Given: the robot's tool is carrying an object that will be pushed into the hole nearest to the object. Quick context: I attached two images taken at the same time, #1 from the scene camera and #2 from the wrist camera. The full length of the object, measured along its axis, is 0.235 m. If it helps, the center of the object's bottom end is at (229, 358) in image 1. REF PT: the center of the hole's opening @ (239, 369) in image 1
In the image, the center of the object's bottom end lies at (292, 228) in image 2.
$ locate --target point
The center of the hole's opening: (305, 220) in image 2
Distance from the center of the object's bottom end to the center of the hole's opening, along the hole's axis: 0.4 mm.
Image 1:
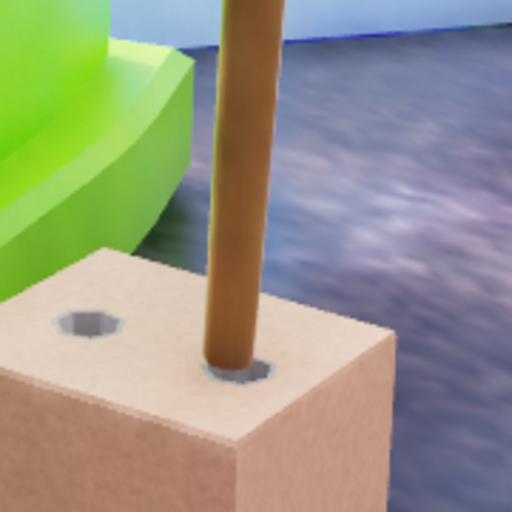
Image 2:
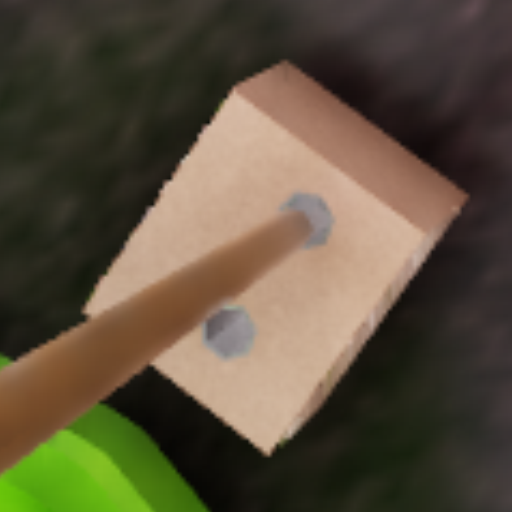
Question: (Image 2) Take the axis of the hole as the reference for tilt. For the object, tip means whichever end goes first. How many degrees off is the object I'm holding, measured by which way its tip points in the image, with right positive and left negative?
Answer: -1.9°

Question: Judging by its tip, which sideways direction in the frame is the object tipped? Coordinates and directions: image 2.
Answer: Left

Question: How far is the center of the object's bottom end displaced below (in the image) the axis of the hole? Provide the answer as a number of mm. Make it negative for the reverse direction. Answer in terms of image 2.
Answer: +0.8

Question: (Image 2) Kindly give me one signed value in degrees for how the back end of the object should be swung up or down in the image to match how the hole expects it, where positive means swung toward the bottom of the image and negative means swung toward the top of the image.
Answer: +2.5°
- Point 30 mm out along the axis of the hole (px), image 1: (247, 28)
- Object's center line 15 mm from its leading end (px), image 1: (240, 197)
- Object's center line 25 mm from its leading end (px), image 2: (240, 262)
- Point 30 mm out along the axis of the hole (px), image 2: (232, 274)
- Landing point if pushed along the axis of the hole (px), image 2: (293, 227)
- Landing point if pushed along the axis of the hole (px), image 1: (228, 362)

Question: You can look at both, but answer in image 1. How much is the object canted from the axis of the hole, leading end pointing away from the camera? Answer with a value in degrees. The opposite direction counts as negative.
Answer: +1.8

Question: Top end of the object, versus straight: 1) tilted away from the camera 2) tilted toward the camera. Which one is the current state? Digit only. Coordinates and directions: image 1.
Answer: 2

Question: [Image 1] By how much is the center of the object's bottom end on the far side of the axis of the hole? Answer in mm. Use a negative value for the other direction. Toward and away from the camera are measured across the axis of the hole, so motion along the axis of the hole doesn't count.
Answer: +1.3
